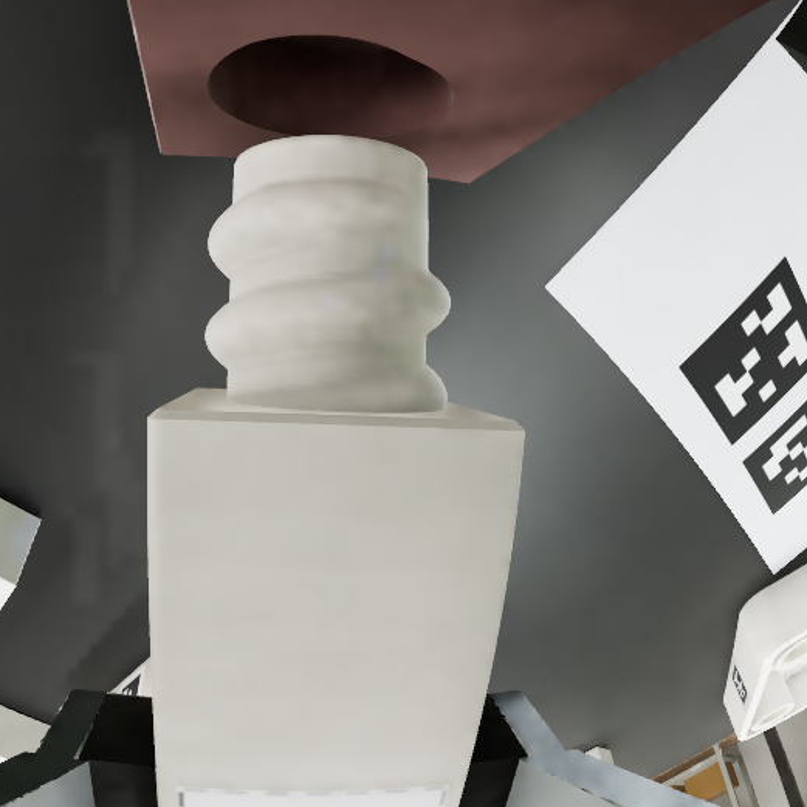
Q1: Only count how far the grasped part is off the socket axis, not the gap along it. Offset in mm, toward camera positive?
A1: -2.7 mm
